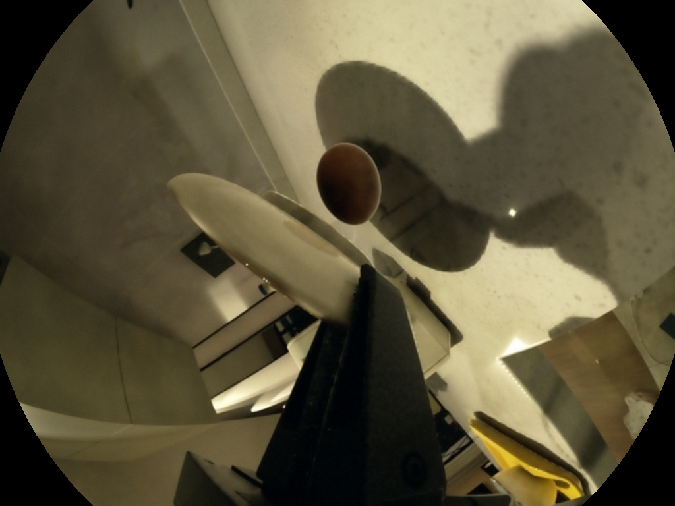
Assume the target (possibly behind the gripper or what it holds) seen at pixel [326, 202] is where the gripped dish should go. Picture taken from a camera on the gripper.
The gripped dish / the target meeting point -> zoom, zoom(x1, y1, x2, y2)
zoom(230, 120, 410, 300)
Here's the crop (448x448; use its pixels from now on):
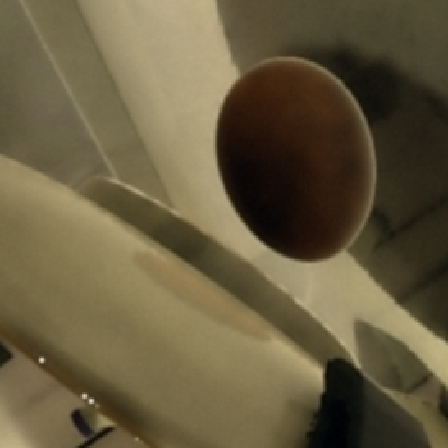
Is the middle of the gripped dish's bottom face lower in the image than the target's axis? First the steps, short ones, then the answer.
Leading end at (224, 282), target at (239, 205)
Gap along the axis ≈ 14.8 mm
Pushed straight on, it lands at (271, 251)
Its miss has a component of 55.7 px toward the bottom of the picture
Scale that way ≈ 3.77 px/mm
Offset = 55.7 / 3.77 = 14.8 mm
Answer: yes
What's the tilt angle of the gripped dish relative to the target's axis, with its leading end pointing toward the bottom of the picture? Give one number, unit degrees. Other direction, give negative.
-20
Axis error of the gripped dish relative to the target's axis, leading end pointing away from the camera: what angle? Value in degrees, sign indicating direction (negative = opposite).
2
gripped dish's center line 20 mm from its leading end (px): (179, 344)
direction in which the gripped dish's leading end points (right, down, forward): [0.58, -0.81, 0.12]
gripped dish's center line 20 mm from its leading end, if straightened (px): (160, 325)
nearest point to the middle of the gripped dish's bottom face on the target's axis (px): (193, 235)
